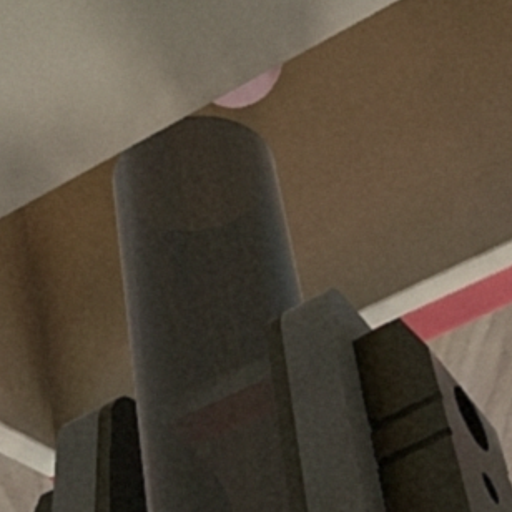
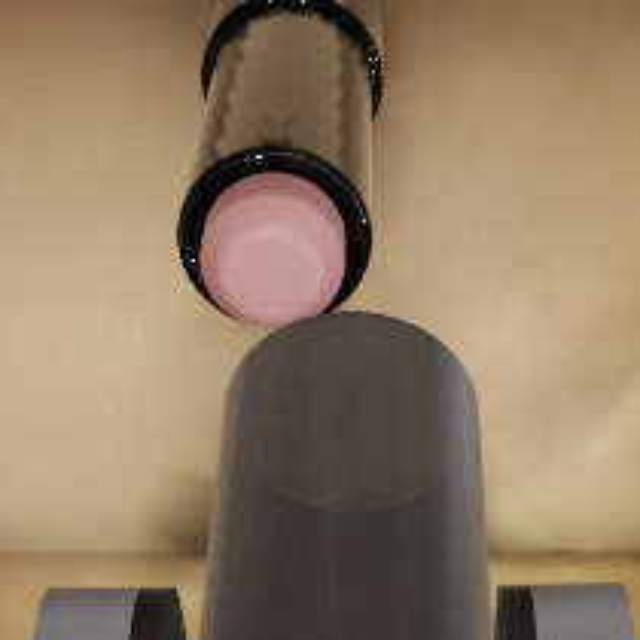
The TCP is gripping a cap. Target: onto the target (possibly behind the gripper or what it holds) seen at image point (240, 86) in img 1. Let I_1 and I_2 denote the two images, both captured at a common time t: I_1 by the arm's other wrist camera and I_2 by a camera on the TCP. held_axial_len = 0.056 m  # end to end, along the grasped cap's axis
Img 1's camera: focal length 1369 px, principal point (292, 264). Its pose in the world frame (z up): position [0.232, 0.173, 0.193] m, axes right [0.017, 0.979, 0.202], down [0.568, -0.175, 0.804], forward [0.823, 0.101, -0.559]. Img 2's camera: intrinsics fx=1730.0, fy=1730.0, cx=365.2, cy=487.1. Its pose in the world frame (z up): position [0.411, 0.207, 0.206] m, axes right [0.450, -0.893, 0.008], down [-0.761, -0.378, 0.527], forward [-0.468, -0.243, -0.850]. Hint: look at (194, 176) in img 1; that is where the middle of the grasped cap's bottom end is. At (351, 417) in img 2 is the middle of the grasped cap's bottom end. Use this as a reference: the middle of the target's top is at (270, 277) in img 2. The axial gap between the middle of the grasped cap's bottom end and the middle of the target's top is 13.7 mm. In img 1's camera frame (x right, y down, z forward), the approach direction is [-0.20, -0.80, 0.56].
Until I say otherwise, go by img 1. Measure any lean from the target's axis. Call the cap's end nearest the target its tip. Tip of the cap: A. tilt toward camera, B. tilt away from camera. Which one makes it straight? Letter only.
A
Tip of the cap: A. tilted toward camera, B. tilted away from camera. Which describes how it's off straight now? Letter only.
B
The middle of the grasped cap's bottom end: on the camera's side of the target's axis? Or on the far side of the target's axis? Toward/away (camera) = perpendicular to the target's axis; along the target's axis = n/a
camera's side
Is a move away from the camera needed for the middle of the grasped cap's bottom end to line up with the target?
yes
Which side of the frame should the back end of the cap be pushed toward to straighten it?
Right
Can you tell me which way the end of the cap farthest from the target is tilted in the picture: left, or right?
Left
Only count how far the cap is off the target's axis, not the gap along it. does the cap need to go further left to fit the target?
no
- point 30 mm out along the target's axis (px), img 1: (289, 287)
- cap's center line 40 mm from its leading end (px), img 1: (241, 469)
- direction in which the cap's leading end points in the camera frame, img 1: [-0.16, -0.74, 0.66]
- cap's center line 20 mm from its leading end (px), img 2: (346, 604)
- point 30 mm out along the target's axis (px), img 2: (252, 478)
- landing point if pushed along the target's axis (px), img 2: (351, 332)
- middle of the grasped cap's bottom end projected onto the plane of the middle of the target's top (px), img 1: (175, 88)
